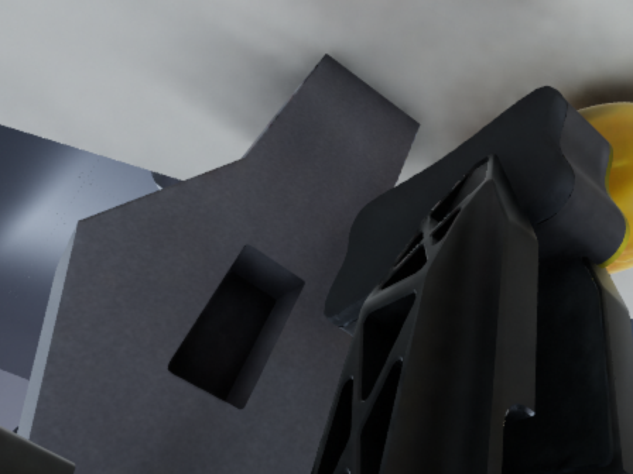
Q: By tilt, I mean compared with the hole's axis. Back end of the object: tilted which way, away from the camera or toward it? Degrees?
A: Away from the camera, 11°
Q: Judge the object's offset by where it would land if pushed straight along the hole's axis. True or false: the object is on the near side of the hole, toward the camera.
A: False
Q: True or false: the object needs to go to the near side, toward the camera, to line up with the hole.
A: True
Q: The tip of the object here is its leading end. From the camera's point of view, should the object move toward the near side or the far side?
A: Toward the near side.
